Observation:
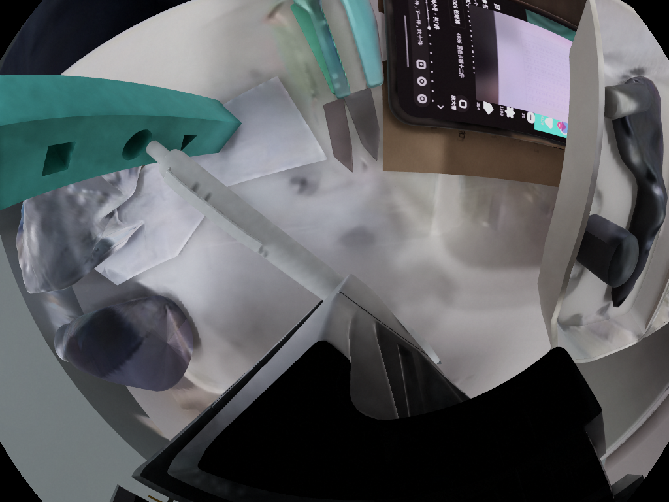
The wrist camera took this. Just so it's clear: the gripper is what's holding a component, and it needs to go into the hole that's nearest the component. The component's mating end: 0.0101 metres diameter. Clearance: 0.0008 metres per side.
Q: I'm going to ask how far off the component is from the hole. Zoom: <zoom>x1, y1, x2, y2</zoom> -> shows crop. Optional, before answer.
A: <zoom>100, 80, 250, 230</zoom>
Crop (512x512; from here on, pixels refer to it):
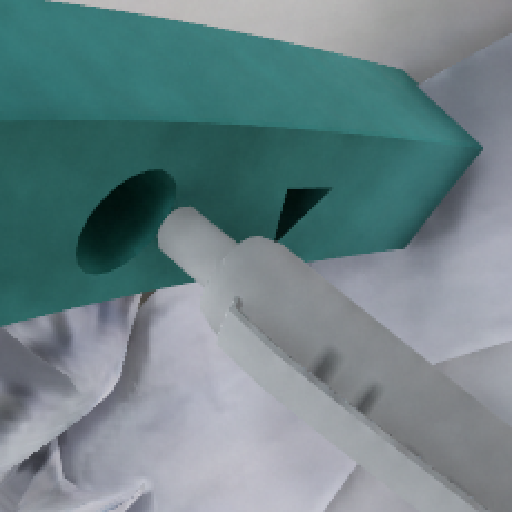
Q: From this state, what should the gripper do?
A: Tilt the component's rear end 6 degrees down in the image, pivoting on its leading end. Move the component 3 mm down in the image and 6 mm closer to the camera. Then slide it straight in.
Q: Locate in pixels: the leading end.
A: [172, 225]
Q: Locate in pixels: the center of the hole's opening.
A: [126, 222]
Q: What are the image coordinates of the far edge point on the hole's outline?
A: [148, 244]
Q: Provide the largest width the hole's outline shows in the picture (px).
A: 130 px
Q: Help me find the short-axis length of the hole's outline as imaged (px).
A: 63 px
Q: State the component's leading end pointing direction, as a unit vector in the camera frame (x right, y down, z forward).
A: [-0.76, -0.59, -0.28]
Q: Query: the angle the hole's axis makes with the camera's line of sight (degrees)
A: 57 degrees
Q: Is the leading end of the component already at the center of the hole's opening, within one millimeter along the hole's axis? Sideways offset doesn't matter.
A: yes
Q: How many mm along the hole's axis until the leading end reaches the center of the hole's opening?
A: 1 mm
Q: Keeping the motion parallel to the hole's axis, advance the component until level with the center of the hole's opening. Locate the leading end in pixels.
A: [168, 221]
